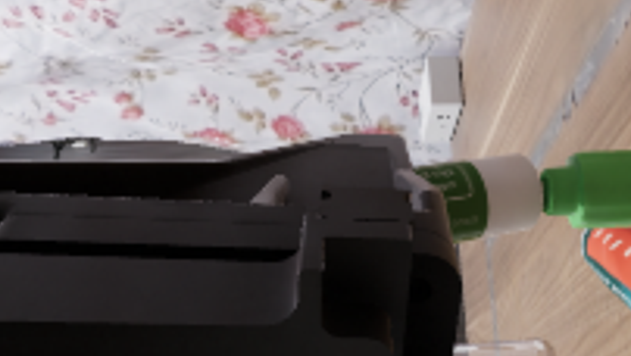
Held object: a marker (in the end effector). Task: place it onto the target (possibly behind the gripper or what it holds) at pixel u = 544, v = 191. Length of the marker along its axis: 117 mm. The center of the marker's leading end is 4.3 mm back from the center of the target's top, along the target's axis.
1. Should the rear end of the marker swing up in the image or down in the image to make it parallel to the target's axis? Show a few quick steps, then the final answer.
Leading end at (522, 191)
10 mm back along its center line: (483, 197)
If it were straight, that would be at (477, 193)
The difference has a component of 4.8 px down in the image
At about 4.59 px/mm, that's 4.8 / 4.59 = 1.0 mm
Its rear end leans asin(1.0 / 10) = 6° that way, so its leading end points up in the image
Answer: up
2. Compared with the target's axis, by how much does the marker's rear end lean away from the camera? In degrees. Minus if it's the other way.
-20
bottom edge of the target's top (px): (545, 216)
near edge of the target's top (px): (550, 191)
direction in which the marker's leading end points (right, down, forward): [0.87, -0.15, 0.47]
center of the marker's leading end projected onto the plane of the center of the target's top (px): (541, 190)
